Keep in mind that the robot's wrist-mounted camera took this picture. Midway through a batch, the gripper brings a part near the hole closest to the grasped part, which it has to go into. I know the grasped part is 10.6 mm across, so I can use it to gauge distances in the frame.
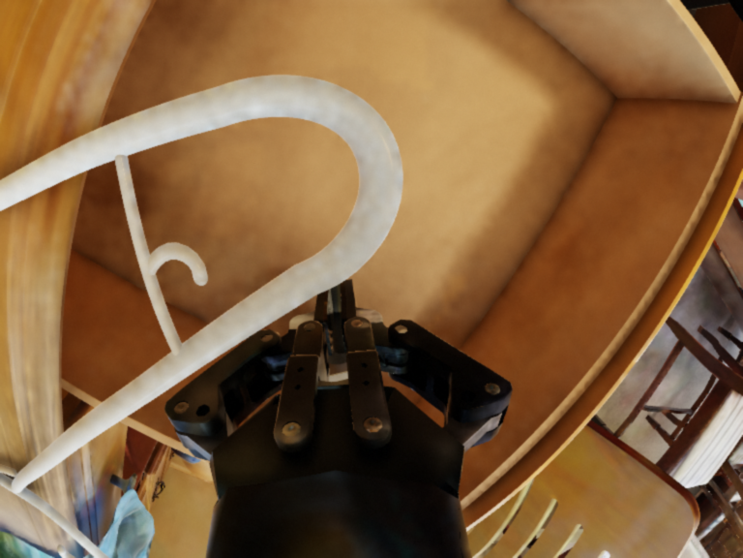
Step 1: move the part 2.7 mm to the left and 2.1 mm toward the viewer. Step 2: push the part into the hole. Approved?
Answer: No. Tilt the part's rear end 5° toward the viewer, pivoting on its leading end. Then make that move, and slide it straight in.
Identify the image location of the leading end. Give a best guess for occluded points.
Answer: (341, 350)
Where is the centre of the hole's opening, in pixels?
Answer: (337, 357)
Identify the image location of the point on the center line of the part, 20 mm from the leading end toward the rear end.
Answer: (339, 319)
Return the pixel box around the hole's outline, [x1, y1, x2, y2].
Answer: [324, 349, 350, 364]
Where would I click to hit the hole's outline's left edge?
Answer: (324, 358)
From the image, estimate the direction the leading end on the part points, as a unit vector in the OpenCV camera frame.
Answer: [0.05, 0.96, 0.29]
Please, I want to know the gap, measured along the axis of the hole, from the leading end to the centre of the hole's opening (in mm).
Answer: 3.0
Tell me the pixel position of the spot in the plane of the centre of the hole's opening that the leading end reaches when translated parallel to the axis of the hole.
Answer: (342, 354)
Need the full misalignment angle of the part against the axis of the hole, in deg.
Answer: 5
